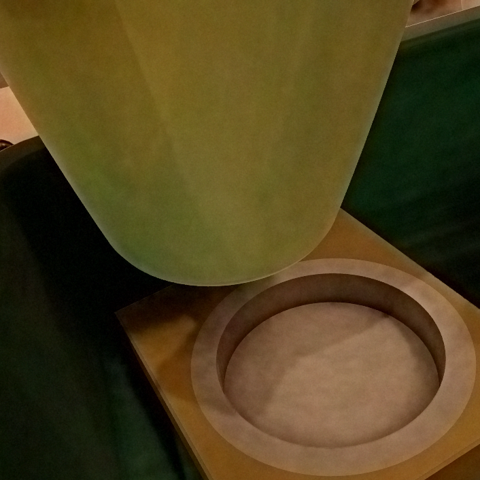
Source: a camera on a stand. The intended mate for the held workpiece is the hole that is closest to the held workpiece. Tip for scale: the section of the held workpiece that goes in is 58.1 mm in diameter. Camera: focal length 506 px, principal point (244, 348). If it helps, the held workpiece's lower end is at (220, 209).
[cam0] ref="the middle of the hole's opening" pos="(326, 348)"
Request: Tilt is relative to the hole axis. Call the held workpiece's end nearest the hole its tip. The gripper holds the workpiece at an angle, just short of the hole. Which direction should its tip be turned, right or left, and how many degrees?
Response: Right, 5 degrees
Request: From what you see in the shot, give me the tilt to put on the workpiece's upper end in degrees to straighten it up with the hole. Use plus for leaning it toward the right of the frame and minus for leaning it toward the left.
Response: -5°
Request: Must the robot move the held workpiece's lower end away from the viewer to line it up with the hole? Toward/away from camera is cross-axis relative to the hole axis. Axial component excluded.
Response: no
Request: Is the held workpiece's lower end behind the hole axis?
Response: yes
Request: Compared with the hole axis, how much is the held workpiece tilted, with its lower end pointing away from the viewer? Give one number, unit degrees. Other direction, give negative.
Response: 3
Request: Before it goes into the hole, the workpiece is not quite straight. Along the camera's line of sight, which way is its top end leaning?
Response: Toward the camera
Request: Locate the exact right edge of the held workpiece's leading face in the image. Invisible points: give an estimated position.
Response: (332, 200)
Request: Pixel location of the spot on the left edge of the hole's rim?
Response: (216, 363)
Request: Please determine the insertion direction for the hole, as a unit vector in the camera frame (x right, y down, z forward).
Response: [0.15, 0.65, 0.75]
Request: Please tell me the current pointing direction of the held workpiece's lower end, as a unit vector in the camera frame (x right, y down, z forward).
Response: [0.05, 0.61, 0.79]
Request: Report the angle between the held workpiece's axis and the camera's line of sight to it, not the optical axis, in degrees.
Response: 54
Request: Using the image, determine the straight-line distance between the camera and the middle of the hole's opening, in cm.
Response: 13.4 cm
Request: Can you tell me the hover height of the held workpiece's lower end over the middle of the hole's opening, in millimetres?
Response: 36.0
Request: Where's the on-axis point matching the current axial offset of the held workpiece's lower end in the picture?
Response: (321, 237)
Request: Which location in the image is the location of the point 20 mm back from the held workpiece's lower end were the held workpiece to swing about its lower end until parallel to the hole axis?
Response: (202, 125)
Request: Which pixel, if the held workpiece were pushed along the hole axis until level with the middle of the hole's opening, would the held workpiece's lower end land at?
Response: (243, 316)
